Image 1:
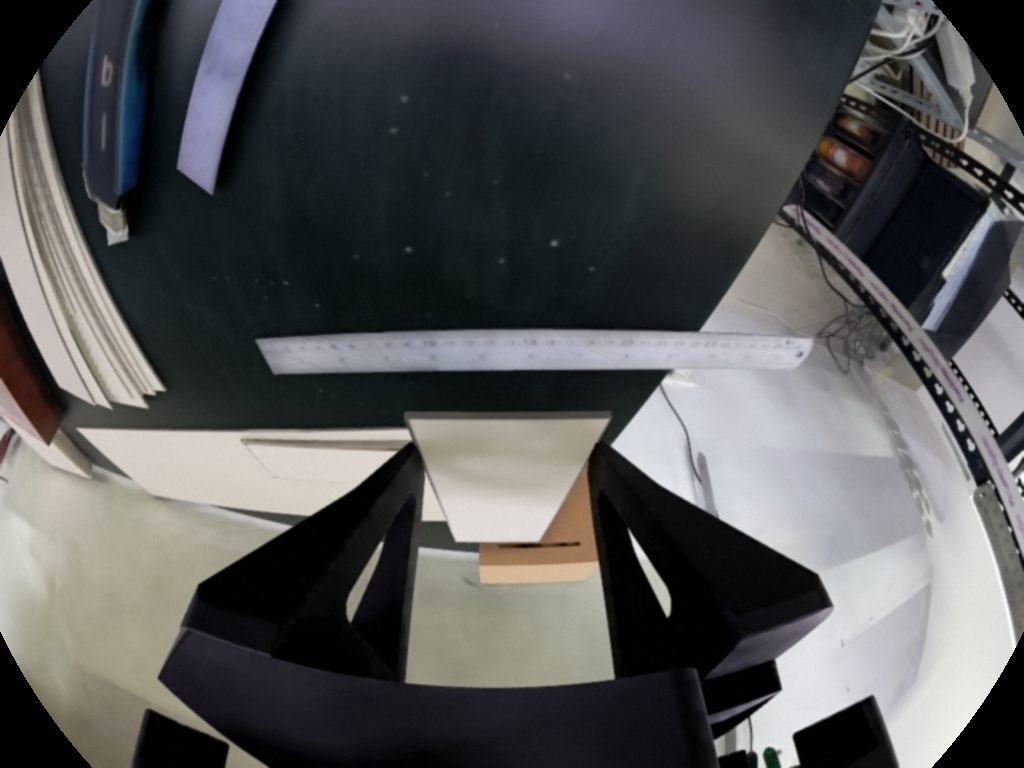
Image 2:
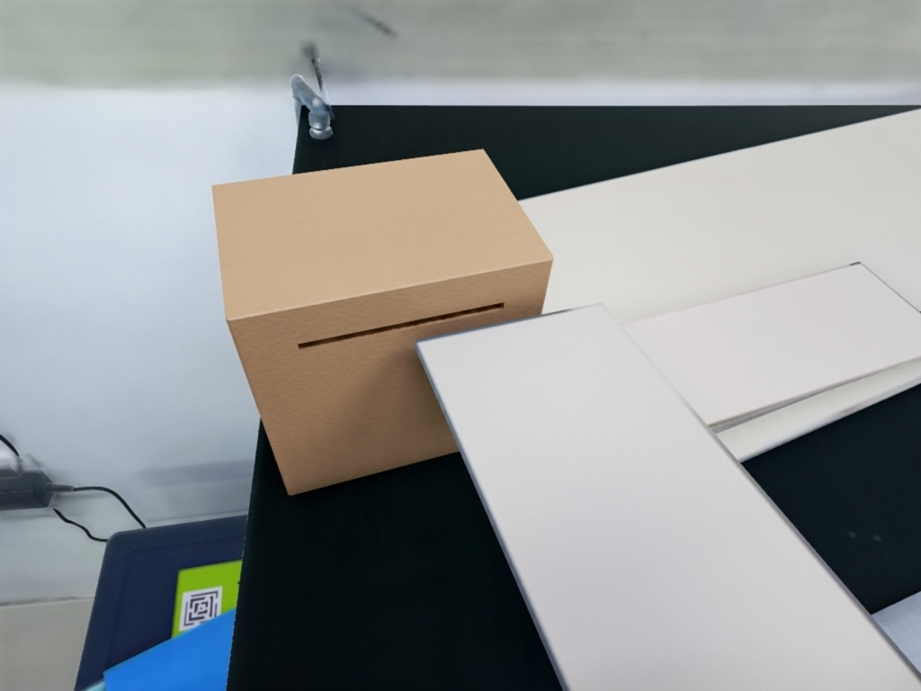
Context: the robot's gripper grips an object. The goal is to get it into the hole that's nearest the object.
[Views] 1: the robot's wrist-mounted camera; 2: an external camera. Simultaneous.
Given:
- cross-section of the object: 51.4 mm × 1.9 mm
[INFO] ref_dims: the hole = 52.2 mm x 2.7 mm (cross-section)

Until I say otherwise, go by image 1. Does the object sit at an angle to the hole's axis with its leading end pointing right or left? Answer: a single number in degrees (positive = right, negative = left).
-2
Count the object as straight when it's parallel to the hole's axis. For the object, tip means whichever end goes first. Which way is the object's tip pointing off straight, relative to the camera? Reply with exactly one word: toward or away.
away
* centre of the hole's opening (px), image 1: (539, 545)
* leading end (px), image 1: (497, 541)
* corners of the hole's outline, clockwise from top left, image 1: (498, 544), (580, 541), (580, 545), (498, 548)
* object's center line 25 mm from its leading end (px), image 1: (498, 532)
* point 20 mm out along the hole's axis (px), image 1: (543, 535)
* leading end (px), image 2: (511, 322)
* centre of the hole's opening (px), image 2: (405, 326)
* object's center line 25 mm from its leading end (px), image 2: (553, 388)
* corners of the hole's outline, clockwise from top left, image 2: (297, 344), (504, 302), (503, 309), (299, 351)
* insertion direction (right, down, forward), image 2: [-0.32, -0.72, 0.61]
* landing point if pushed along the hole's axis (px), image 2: (505, 311)
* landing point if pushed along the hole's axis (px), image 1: (497, 543)
